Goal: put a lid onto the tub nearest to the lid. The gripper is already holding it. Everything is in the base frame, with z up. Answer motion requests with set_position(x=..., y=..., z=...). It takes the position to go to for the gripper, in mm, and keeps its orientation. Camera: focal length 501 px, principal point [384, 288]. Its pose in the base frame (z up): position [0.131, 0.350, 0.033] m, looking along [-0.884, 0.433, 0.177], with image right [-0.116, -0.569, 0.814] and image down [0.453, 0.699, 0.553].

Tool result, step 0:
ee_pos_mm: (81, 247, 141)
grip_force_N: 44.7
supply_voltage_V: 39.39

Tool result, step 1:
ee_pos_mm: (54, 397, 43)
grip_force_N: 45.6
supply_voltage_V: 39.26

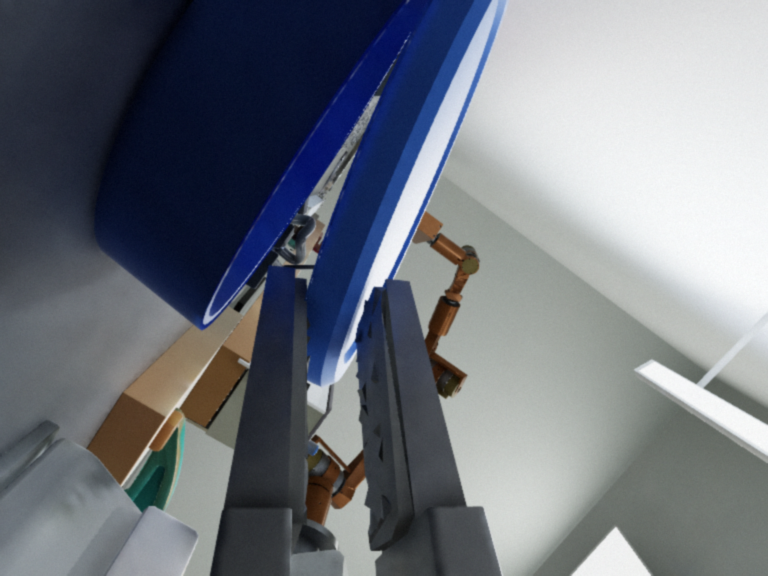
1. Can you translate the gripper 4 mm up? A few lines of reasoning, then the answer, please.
Now at (54, 397, 43)
Move by (0, 0, 4)
x: 54 + 0 = 54
y: 397 + 0 = 397
z: 43 + 4 = 47
Final answer: set_position(x=54, y=397, z=47)
